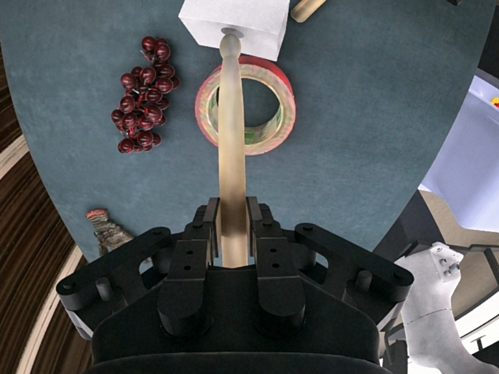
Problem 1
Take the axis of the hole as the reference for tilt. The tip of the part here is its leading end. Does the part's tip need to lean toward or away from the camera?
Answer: It needs to lean toward the camera.
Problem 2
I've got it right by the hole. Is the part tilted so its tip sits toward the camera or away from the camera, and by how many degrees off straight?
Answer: Tip away from the camera, 13°
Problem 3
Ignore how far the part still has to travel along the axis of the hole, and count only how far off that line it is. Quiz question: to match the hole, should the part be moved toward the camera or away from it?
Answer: Away from it
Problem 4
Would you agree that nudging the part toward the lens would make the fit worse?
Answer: Yes
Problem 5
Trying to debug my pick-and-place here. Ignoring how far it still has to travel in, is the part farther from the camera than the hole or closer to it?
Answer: Closer
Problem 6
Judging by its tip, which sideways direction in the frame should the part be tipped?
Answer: Right
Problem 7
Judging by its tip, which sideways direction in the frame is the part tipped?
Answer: Left
